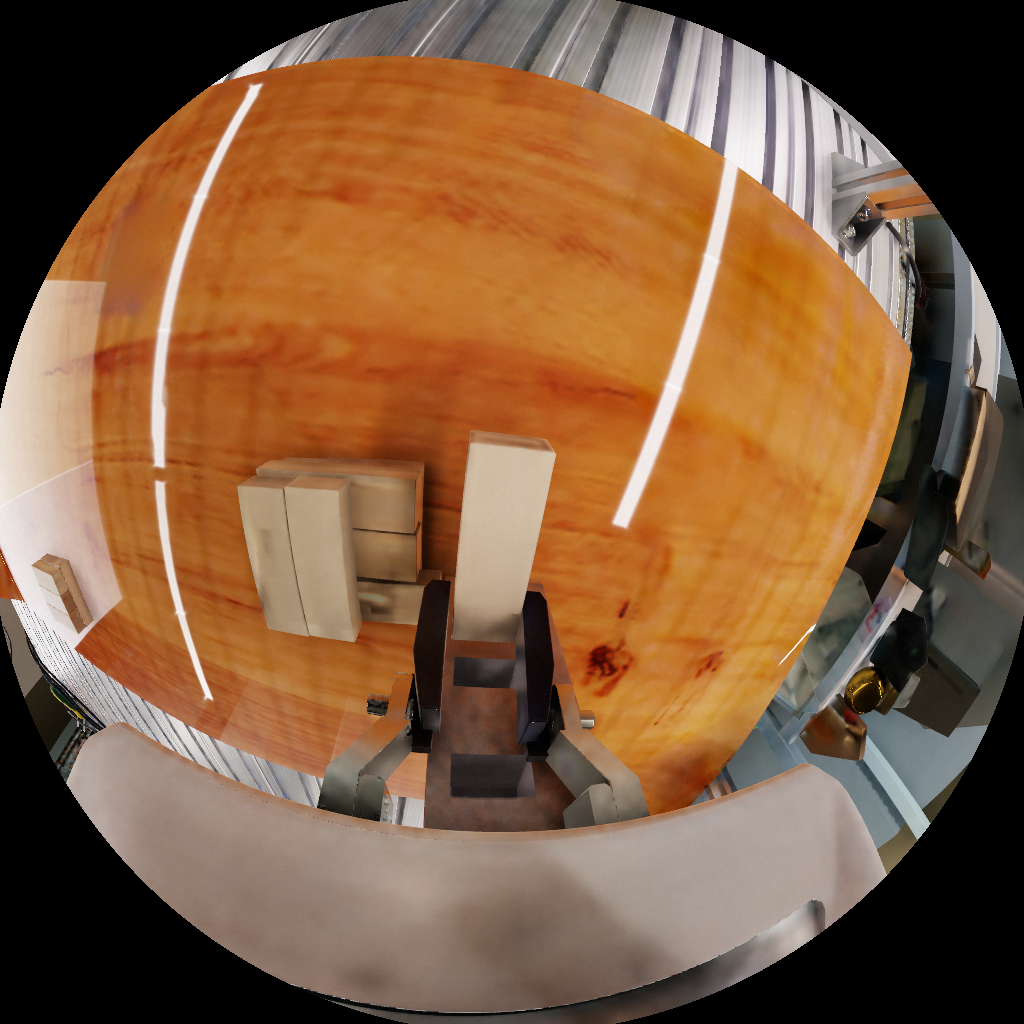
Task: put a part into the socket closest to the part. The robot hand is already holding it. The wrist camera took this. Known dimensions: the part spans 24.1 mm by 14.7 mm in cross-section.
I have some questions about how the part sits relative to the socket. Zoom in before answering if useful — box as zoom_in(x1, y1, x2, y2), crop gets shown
zoom_in(330, 380, 670, 720)
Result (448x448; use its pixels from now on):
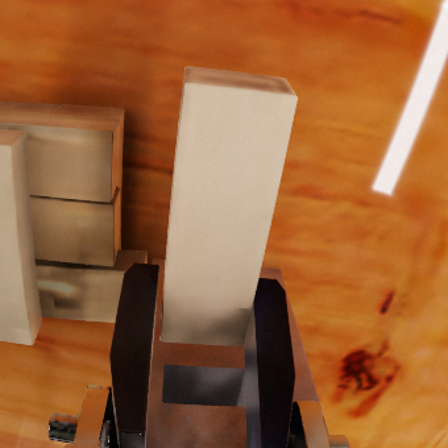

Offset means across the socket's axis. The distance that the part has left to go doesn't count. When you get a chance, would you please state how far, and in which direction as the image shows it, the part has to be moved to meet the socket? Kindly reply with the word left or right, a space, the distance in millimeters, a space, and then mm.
right 3.8 mm

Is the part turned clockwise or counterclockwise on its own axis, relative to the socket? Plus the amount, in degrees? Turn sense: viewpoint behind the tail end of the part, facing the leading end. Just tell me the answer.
counterclockwise, 1°

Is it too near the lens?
No

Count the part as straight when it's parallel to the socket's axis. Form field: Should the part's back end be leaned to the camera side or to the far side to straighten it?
The back end should be leaned 5° to the far side.

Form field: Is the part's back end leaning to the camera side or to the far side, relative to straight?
The back end leans 5° to the camera side.

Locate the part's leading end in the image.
(201,327)

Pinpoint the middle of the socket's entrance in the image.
(205,385)

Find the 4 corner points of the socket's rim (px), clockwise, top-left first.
(163,364), (245,368), (250,406), (162,402)

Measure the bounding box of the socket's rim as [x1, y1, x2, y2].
[162, 364, 250, 406]

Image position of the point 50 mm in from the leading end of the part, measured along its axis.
(223,179)

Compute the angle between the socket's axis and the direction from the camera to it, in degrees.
43°

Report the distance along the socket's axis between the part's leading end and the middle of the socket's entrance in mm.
13.6 mm

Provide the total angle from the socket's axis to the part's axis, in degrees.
5°
